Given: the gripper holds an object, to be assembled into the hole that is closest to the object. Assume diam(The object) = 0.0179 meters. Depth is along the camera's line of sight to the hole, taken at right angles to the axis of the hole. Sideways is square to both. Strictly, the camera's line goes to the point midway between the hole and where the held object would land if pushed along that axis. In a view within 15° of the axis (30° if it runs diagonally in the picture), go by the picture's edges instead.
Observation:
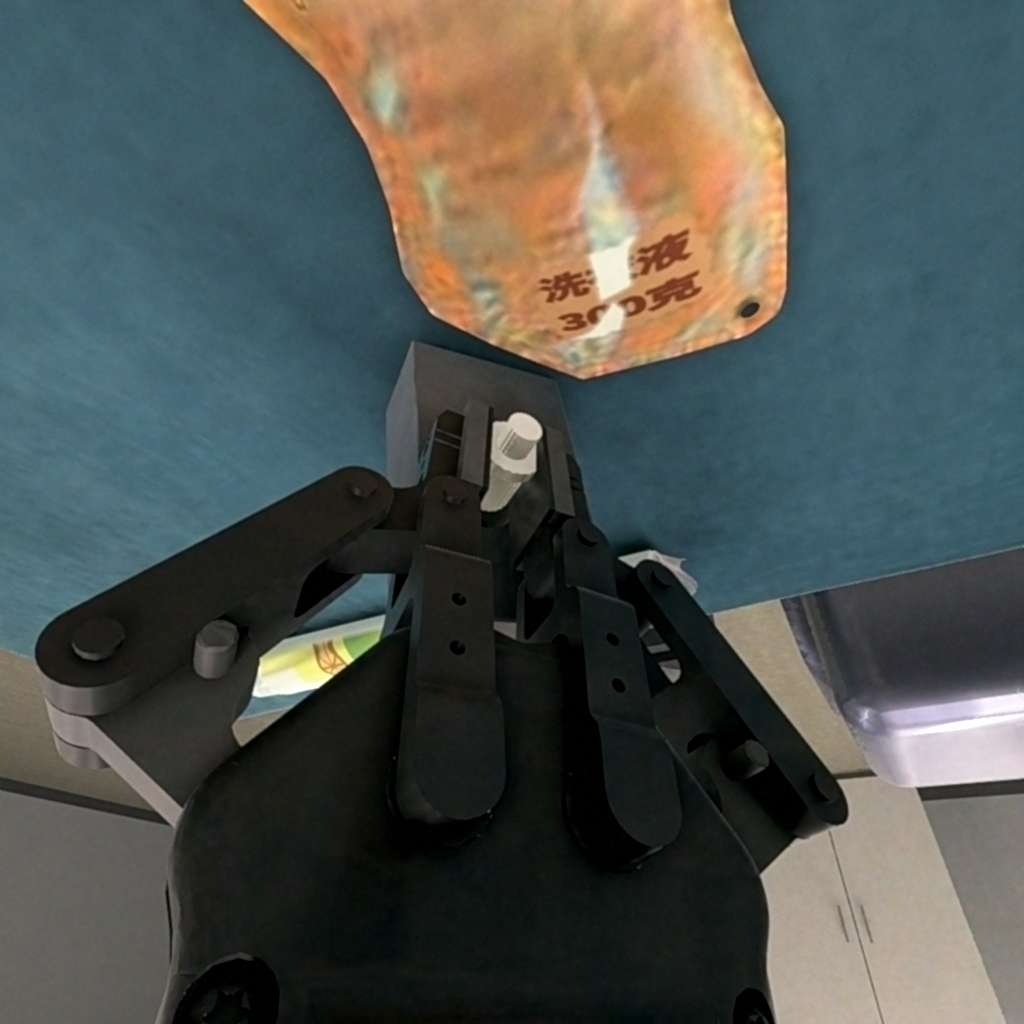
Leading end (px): (483, 491)
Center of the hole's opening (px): (484, 501)
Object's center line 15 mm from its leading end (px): (504, 458)
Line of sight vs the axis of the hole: 43.9°
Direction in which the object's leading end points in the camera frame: [-0.42, 0.56, 0.72]
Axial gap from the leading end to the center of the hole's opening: 3.2 mm
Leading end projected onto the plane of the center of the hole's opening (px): (479, 497)
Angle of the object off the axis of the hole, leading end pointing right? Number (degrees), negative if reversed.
-0.2
